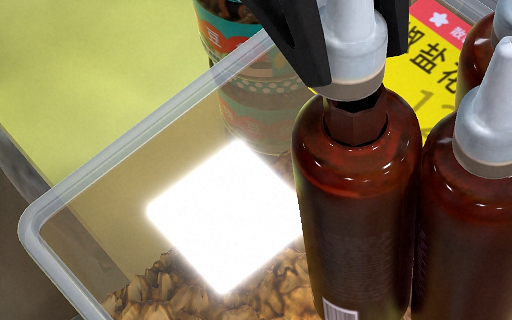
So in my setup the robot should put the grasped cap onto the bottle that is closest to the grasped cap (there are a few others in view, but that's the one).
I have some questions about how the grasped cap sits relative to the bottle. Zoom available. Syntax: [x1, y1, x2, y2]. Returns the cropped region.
[250, 0, 440, 190]
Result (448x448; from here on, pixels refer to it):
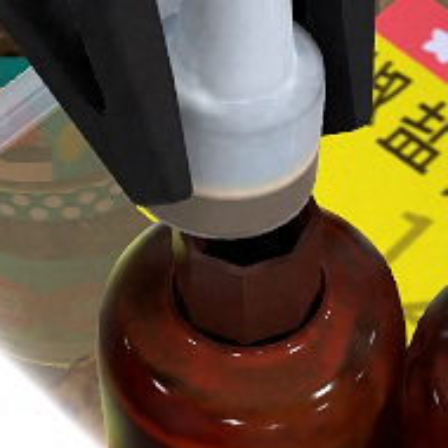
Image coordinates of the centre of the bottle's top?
(245, 213)
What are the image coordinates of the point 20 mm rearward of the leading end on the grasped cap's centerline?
(229, 69)
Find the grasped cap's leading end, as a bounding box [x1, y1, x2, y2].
[124, 104, 315, 241]
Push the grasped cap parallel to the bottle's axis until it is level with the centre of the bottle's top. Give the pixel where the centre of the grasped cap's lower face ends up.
(221, 215)
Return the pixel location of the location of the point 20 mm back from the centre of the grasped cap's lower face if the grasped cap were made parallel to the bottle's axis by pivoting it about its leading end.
(216, 83)
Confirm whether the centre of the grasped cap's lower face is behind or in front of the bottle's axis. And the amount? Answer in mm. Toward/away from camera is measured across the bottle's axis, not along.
In front, 0.2 mm
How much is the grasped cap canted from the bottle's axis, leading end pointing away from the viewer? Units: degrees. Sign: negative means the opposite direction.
-7.3
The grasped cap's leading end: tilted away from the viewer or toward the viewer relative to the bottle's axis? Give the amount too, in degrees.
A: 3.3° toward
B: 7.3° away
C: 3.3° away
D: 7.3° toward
D
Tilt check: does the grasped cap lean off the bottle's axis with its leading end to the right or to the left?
Left
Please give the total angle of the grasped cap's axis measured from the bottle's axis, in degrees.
9.0°
